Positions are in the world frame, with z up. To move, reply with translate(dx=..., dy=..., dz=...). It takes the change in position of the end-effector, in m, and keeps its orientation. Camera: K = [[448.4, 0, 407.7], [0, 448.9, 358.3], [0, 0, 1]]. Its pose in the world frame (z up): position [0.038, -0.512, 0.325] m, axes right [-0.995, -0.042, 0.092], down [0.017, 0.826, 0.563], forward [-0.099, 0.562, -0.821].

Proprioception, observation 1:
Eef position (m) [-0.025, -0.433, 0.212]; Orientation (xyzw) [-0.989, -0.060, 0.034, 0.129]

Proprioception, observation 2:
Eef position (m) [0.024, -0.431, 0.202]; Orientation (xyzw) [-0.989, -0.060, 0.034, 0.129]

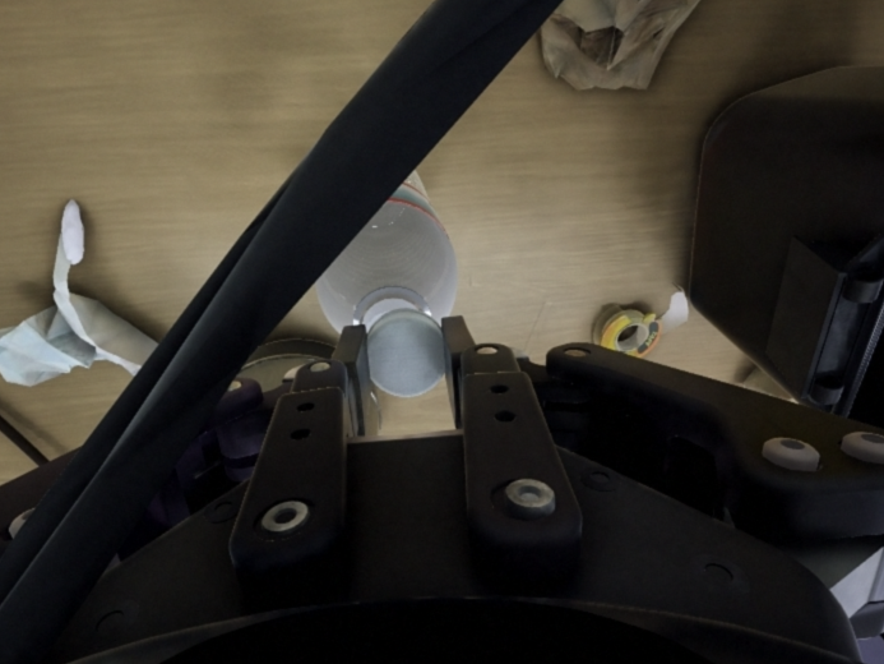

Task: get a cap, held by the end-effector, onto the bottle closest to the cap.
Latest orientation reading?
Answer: [-0.989, -0.060, 0.034, 0.129]
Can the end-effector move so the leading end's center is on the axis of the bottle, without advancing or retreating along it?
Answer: translate(dx=0.003, dy=-0.001, dz=0.000)
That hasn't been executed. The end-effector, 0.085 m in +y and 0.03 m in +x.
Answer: translate(dx=0.030, dy=0.085, dz=0.000)
